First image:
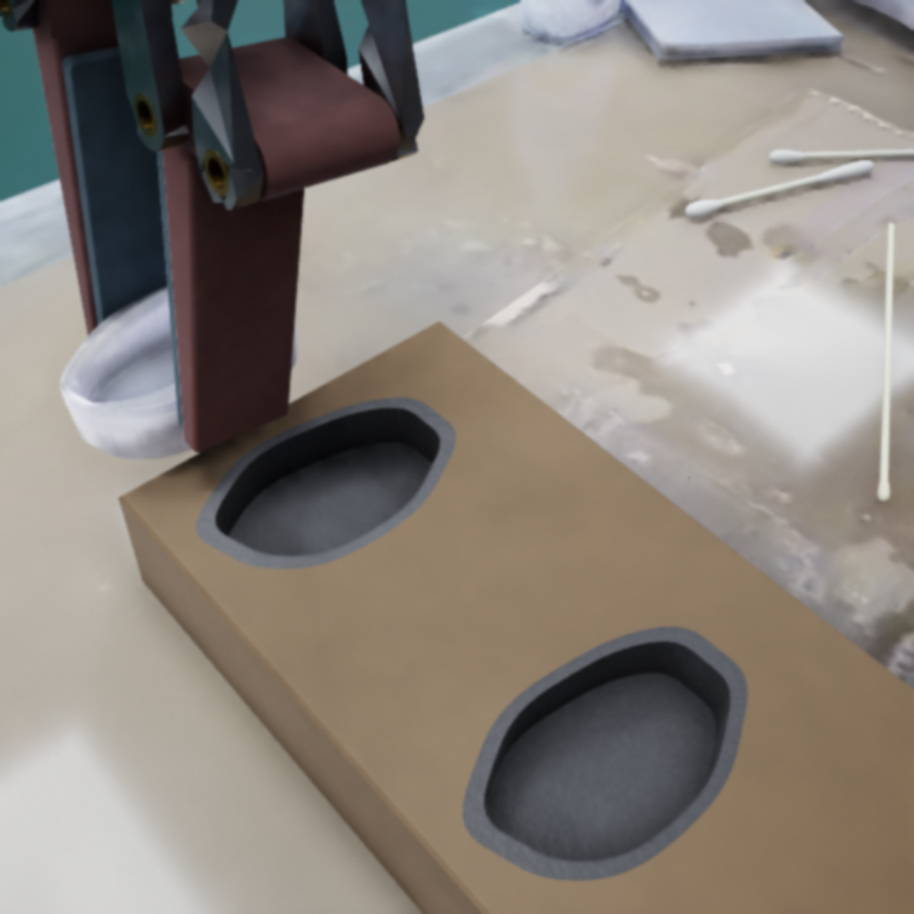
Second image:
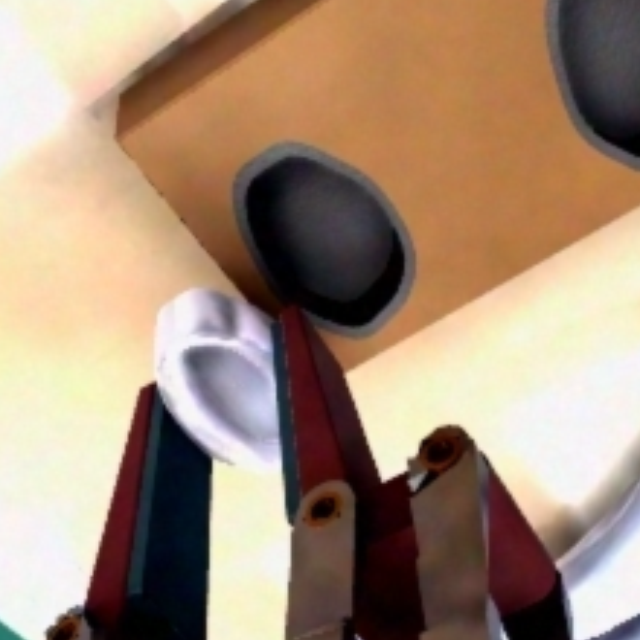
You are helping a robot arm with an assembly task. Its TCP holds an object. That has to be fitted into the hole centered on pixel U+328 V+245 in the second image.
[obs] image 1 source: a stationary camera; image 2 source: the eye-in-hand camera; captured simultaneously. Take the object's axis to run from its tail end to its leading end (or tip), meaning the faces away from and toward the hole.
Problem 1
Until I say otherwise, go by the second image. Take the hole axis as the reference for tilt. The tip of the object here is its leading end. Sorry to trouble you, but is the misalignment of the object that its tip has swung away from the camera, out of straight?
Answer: No
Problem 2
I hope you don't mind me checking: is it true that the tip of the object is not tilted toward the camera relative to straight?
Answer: No
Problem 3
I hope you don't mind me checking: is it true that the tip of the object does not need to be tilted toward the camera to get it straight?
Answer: Yes
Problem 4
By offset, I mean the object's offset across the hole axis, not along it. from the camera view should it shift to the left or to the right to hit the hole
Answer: to the right
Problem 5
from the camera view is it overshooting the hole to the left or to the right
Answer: to the left
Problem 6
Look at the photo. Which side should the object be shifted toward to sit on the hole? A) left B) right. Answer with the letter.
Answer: B
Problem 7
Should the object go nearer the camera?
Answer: Yes
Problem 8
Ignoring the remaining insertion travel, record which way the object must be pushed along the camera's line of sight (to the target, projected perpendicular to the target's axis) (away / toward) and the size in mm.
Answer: Toward, 22 mm
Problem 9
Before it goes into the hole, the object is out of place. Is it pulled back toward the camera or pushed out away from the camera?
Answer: Pushed out
